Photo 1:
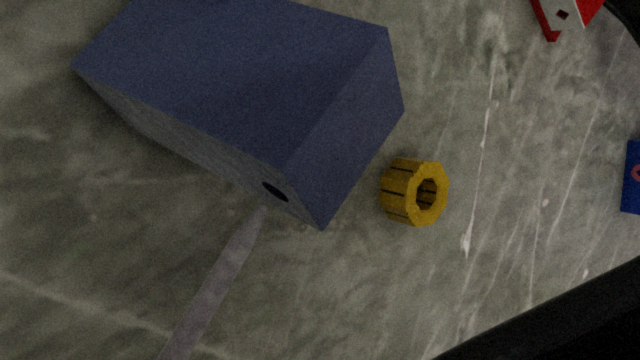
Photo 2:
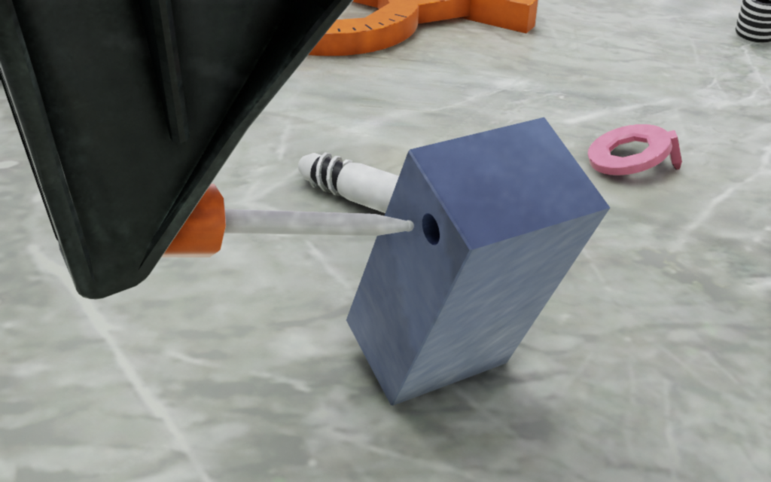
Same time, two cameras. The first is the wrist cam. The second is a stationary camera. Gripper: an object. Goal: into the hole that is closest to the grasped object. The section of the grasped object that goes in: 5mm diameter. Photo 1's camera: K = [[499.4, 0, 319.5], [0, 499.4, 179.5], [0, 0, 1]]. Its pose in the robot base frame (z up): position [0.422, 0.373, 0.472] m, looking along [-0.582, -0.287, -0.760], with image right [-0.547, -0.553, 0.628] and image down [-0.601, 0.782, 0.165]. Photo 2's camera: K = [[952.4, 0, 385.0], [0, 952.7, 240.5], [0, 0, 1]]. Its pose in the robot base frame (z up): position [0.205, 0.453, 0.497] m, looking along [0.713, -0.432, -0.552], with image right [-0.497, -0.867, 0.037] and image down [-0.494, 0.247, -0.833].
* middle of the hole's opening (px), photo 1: (275, 192)
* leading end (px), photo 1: (264, 204)
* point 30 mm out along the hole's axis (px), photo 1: (194, 302)
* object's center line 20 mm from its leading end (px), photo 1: (219, 280)
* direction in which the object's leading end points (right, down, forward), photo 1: [0.41, -0.75, 0.52]
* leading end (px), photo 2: (413, 226)
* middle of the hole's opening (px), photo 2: (430, 229)
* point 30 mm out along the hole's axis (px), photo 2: (314, 262)
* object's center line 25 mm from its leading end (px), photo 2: (315, 223)
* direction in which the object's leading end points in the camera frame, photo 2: [0.86, 0.01, 0.51]
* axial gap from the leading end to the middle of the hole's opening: 4.1 mm
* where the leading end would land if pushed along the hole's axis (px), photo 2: (428, 221)
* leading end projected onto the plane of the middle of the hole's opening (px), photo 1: (275, 189)
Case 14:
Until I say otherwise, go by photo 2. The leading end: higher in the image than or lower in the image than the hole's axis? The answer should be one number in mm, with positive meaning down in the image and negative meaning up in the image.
-1.8
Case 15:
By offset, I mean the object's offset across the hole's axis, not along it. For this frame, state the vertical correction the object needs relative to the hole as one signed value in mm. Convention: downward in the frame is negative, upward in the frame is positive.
-1.8 mm
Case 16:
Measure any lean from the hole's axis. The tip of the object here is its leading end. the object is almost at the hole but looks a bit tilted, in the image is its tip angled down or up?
its tip is angled down.
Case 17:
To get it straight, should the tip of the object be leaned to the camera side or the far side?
Lean it 6° to the camera side.
